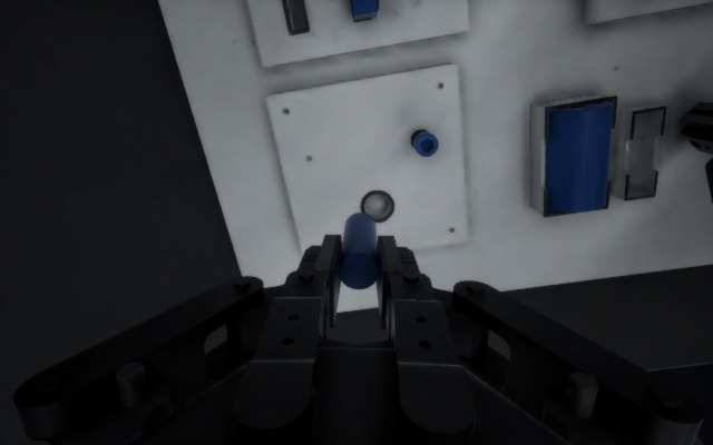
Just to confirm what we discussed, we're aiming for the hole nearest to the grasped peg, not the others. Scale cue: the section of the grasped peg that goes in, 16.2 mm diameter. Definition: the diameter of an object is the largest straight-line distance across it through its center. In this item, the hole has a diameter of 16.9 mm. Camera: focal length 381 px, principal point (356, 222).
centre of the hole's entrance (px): (377, 206)
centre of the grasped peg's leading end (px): (360, 227)
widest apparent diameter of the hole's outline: 27 px
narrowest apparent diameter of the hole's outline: 25 px
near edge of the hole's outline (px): (377, 193)
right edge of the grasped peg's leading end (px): (376, 226)
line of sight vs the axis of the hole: 18.9°
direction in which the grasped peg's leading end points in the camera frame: [0.03, -0.34, 0.94]
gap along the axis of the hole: 48.8 mm
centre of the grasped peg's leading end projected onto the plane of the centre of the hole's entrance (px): (360, 198)
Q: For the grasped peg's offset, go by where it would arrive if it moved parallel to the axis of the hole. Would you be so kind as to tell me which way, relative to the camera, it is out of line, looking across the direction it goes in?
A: Toward the camera
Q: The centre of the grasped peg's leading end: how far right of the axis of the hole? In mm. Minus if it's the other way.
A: -10.5
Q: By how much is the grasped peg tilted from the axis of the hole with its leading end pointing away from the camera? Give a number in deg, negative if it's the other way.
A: 1.5
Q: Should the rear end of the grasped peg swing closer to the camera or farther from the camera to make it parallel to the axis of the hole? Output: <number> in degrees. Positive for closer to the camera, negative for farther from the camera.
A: -1.5
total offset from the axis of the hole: 12.2 mm
